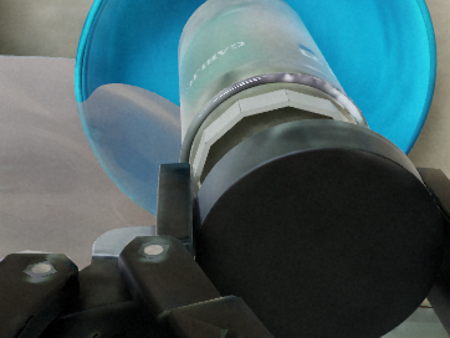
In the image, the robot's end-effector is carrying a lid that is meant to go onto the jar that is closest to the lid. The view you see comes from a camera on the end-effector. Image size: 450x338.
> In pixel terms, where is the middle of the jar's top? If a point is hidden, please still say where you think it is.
(282, 184)

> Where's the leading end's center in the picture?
(308, 225)

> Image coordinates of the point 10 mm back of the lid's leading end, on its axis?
(317, 252)

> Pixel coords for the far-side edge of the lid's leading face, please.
(336, 314)

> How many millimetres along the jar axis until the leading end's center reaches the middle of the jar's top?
24.3 mm

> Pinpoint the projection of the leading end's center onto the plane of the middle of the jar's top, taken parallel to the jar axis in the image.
(290, 172)

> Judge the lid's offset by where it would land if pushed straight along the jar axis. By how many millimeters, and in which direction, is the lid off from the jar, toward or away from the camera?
2.5 mm toward the camera

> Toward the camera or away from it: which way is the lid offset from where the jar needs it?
Toward
